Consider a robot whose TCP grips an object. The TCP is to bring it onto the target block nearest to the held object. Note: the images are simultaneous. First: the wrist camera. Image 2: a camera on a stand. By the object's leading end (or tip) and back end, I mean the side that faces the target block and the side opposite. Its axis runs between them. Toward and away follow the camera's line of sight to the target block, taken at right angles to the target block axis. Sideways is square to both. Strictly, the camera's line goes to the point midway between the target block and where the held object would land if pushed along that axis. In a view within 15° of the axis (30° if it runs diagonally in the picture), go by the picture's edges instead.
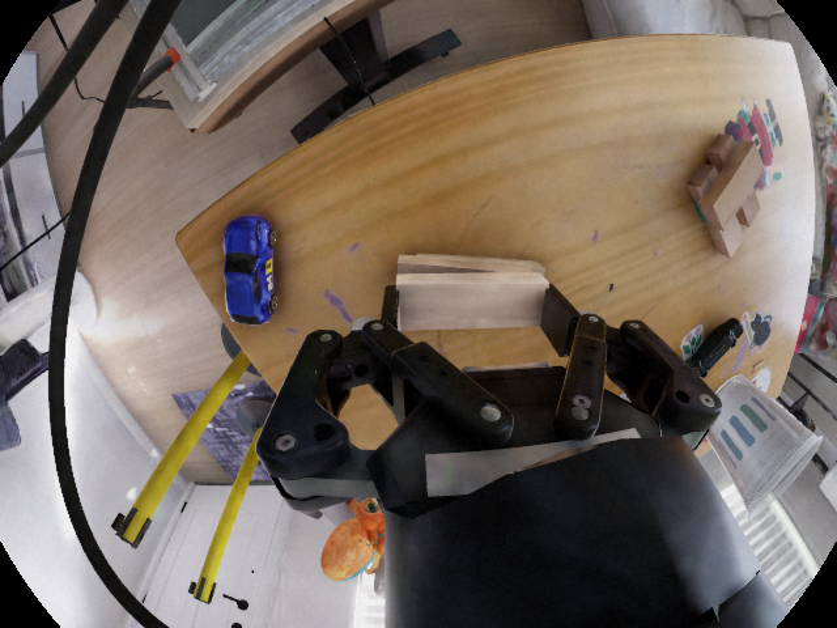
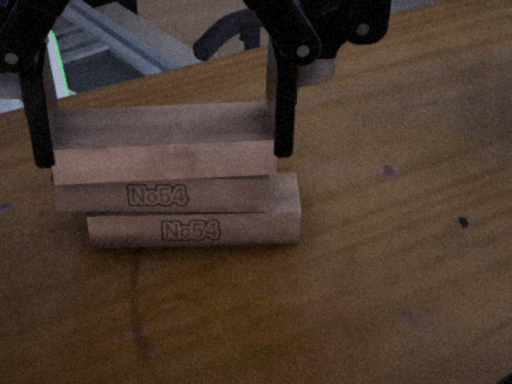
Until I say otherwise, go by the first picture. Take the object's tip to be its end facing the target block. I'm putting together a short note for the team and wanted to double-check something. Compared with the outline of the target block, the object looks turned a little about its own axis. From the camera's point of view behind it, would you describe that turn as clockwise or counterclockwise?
Counterclockwise
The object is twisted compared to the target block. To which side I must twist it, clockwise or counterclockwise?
Clockwise
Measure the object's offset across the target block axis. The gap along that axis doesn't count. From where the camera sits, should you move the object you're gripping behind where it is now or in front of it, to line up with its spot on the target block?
In front
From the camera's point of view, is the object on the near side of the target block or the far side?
The far side.
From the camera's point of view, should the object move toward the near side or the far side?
Toward the near side.
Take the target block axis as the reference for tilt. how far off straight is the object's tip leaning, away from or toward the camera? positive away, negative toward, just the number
-2°
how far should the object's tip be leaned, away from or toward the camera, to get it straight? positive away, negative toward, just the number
+2°
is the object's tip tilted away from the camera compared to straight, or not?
no
